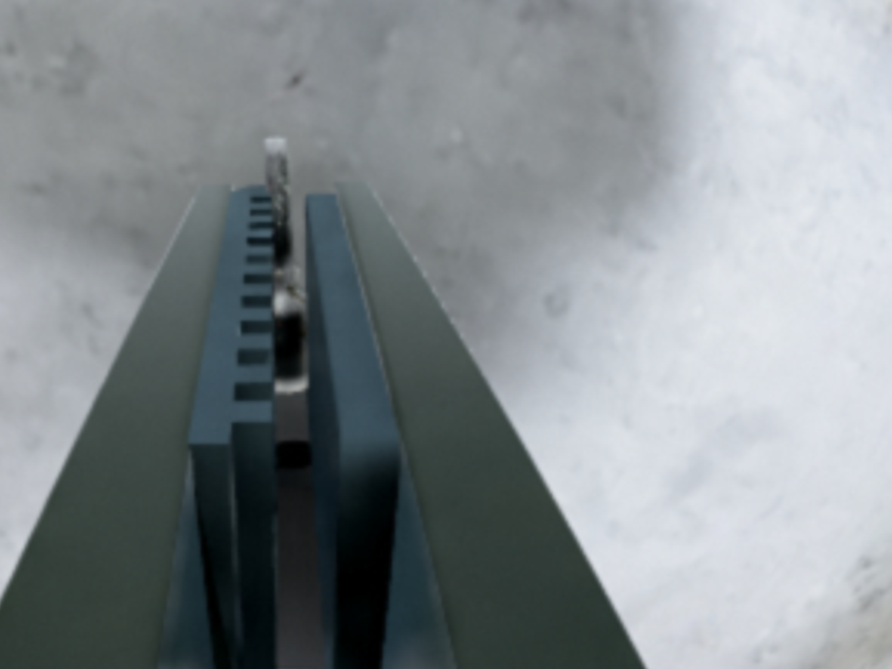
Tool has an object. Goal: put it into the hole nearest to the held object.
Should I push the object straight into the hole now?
Not yet. Tilt the object's tail end 3° away from the camera, pivoting on its leading end. Shift the object 1.9 mm towards the camera. Then guide it straight in.
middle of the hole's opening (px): (292, 454)
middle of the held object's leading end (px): (287, 387)
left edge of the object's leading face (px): (261, 388)
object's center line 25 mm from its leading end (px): (276, 156)
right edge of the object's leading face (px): (313, 385)
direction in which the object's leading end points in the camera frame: [0.05, 0.95, 0.30]
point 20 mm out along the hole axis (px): (283, 279)
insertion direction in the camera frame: [0.06, 0.96, 0.26]
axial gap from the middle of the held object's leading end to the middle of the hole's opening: 7.3 mm
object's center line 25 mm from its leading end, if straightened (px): (274, 154)
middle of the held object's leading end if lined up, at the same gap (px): (289, 394)
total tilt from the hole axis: 3°
